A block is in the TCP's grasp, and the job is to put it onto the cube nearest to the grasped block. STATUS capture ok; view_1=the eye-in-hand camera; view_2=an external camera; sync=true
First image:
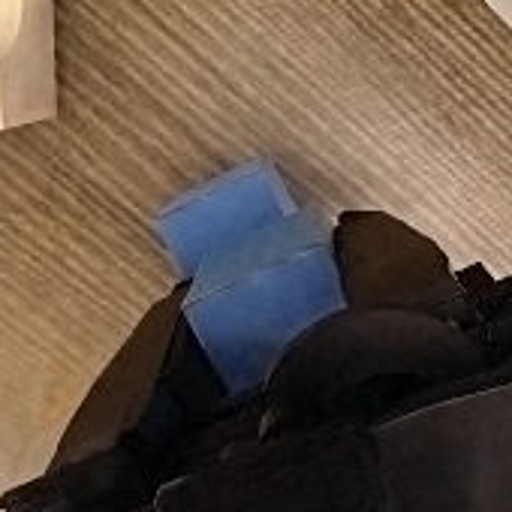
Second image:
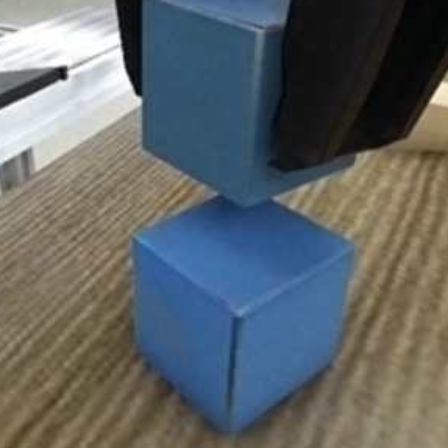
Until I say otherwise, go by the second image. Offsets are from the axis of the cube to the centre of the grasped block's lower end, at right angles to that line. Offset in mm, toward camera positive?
-14 mm
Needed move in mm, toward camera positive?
14 mm
